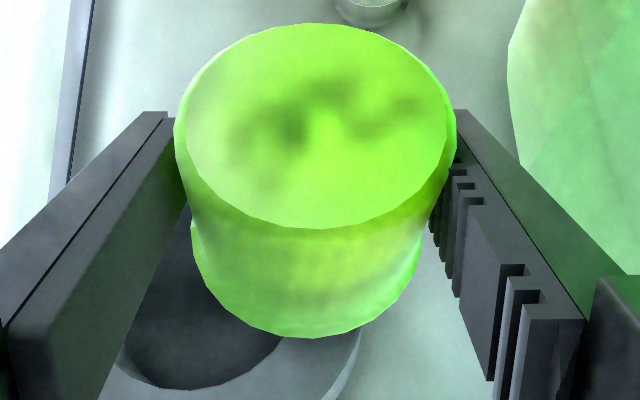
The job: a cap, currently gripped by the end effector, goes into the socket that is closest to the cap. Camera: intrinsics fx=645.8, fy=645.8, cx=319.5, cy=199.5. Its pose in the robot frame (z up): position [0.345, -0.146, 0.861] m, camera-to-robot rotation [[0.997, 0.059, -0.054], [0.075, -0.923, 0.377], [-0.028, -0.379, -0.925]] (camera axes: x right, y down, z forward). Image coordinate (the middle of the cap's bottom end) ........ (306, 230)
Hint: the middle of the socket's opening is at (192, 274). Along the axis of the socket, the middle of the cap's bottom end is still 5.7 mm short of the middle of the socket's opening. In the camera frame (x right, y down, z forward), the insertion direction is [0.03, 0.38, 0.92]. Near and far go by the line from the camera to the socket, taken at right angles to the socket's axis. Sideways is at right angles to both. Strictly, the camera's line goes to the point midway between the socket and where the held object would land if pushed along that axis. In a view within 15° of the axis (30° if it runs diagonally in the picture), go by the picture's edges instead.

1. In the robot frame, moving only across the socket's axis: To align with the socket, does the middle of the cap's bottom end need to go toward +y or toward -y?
-y

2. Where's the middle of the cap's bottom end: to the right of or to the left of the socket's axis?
right

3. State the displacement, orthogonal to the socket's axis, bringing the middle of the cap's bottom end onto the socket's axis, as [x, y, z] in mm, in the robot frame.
[-19.1, -7.2, 0.0]

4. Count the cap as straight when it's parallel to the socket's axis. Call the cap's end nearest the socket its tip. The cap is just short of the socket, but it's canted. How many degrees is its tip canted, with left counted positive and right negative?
+4°

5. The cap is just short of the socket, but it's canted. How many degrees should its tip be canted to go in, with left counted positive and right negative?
-4°

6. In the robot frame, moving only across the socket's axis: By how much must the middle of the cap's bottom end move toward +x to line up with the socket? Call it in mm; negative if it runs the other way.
-19.1

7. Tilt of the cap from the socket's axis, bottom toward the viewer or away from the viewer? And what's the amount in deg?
toward, 6°

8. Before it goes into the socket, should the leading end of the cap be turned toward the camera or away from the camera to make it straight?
away

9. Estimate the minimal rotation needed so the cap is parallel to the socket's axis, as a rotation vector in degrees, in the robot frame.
[8, -1, 0]

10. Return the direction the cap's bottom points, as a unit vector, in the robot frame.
[-0.01, -0.13, -0.99]
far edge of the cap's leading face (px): (264, 145)
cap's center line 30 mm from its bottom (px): (301, 119)
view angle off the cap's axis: 27°
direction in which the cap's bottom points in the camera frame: [0.00, 0.50, 0.87]
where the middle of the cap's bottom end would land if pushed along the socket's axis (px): (308, 241)
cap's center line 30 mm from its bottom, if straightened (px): (295, 147)
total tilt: 8°
